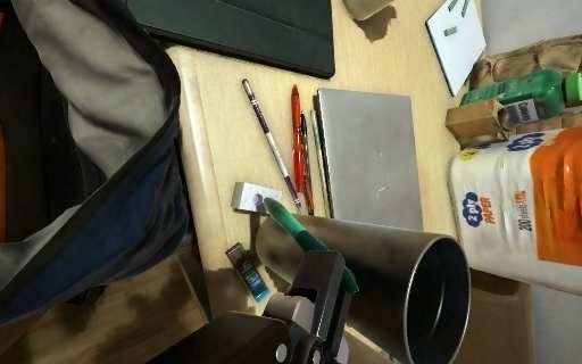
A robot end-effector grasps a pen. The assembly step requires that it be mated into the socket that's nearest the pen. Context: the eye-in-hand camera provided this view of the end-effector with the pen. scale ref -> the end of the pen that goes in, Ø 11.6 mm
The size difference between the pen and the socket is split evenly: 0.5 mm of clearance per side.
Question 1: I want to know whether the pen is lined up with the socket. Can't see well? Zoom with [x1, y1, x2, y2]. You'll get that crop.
[220, 170, 340, 290]
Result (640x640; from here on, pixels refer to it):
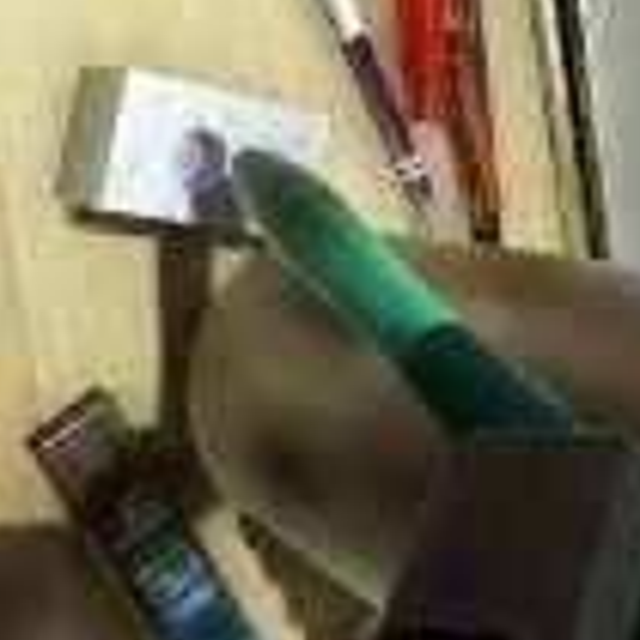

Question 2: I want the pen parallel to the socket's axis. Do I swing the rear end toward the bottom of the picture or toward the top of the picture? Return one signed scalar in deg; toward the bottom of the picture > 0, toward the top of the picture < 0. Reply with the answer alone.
-14

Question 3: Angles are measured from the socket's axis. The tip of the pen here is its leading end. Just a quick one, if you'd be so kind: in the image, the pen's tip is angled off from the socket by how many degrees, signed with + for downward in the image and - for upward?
-14°

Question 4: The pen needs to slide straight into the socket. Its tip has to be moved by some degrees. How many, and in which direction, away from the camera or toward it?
9 degrees, toward the camera.

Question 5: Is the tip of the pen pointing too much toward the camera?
No

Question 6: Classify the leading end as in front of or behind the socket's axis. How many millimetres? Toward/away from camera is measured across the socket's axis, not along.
behind, 0.1 mm
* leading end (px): (248, 162)
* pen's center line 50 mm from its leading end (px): (338, 254)
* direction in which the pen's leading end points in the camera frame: [-0.37, -0.21, 0.91]
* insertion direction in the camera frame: [-0.54, 0.02, 0.84]

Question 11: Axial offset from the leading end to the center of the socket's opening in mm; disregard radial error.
Can't tell exactly at this size: about 15 to 41 mm. A closer look would settle it.
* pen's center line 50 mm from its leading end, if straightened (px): (395, 178)
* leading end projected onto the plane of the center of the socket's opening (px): (201, 157)
